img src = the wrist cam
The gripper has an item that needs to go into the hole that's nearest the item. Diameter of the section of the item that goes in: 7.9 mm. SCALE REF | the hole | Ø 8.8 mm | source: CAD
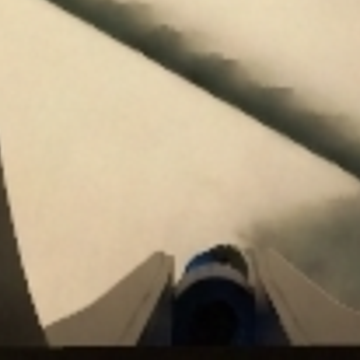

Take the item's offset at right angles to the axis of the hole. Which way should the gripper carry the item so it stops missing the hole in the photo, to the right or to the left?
It should carry it to the right.
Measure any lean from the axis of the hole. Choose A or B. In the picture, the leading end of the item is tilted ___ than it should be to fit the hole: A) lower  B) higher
B
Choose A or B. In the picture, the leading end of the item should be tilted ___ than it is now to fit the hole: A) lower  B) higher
A
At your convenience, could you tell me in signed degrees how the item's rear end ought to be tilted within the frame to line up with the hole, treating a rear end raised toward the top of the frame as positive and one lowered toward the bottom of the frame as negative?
+11°
